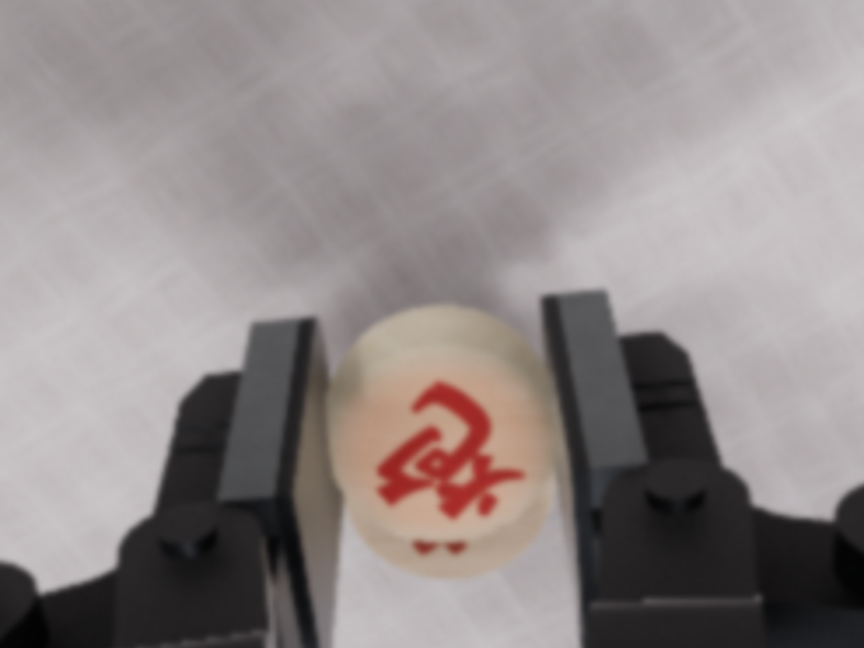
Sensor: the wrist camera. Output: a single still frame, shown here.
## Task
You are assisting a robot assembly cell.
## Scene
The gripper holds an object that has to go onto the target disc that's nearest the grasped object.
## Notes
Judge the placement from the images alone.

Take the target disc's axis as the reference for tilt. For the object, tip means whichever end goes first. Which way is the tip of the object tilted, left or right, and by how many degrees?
Left, 4 degrees

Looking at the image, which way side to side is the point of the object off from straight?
Left

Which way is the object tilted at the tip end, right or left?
Left

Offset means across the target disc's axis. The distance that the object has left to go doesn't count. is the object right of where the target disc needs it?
no

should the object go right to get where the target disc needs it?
yes

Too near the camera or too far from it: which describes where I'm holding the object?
Too near the camera.

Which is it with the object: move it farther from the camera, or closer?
Move it farther from the camera, 14.3 mm.
